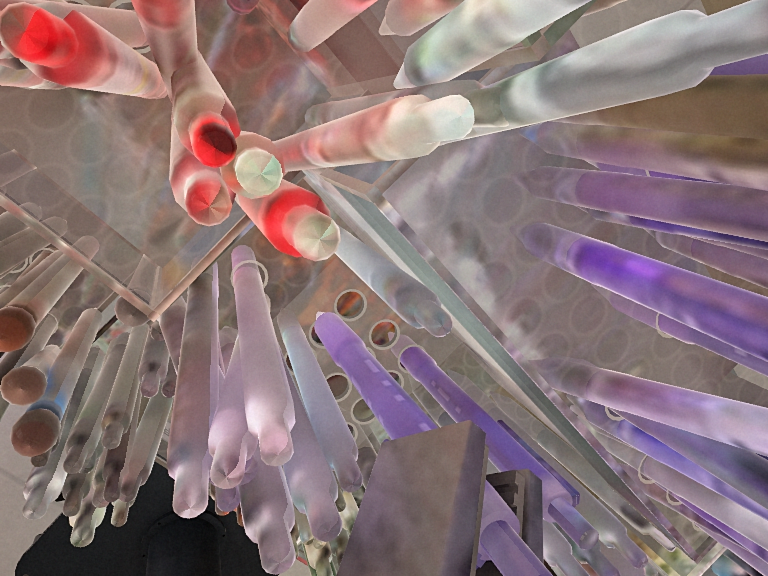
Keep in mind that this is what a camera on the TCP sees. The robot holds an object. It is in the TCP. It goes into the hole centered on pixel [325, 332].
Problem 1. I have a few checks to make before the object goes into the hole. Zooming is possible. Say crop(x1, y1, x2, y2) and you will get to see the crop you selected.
crop(250, 240, 360, 350)
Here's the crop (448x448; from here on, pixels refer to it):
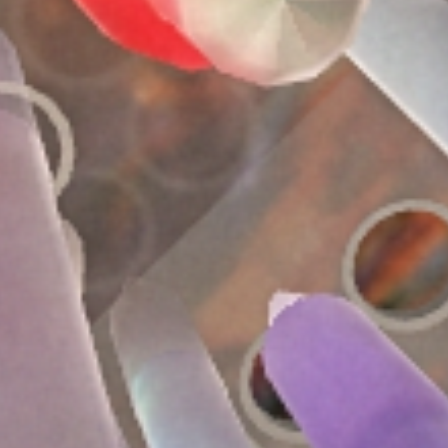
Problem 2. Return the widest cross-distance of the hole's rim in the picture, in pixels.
118 px
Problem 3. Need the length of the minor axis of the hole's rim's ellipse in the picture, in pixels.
105 px
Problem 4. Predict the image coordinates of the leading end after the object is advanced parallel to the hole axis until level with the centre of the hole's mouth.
(275, 293)
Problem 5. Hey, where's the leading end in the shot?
(278, 298)
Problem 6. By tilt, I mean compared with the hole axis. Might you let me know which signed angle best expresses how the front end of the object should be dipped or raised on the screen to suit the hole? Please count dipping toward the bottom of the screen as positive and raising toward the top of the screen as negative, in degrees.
-2°
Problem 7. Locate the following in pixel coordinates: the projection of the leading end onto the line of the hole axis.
(311, 383)
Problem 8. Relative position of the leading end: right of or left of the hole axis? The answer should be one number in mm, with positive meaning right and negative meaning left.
-3
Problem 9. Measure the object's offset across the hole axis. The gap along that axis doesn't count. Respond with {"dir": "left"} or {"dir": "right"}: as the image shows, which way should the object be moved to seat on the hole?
{"dir": "right"}
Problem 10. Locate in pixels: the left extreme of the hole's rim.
(249, 385)
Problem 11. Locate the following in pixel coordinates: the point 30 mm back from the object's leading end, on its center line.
(358, 400)
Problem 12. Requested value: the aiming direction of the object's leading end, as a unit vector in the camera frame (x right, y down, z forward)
[-0.34, -0.24, 0.91]
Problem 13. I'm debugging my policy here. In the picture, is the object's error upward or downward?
Upward
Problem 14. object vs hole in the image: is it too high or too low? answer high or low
high
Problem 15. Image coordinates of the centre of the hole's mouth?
(307, 378)
